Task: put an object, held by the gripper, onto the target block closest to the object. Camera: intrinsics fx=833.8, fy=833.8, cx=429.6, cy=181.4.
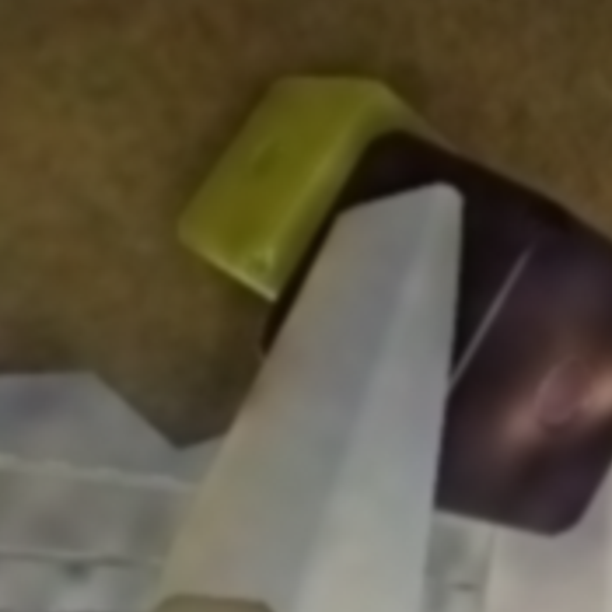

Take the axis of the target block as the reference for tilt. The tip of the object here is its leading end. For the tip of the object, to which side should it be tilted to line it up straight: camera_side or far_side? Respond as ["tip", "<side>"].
["tip", "far_side"]
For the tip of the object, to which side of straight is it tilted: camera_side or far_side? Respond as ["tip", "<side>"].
["tip", "camera_side"]
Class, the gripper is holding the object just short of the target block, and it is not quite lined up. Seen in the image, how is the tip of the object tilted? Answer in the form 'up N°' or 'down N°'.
up 11°
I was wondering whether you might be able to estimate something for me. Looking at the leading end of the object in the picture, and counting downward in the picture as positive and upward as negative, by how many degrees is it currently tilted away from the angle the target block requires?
-11°
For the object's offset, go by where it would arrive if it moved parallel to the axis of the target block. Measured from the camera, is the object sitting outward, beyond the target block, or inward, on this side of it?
Inward
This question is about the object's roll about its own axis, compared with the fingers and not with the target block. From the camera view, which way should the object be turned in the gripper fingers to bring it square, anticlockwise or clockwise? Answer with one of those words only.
clockwise
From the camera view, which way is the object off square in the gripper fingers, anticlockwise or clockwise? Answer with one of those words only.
anticlockwise
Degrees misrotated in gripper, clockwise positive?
-8°
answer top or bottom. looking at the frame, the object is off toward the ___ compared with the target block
bottom
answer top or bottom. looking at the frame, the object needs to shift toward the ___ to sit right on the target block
top
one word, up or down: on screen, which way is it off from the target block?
down
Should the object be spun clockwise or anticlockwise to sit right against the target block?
clockwise
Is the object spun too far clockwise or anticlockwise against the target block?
anticlockwise
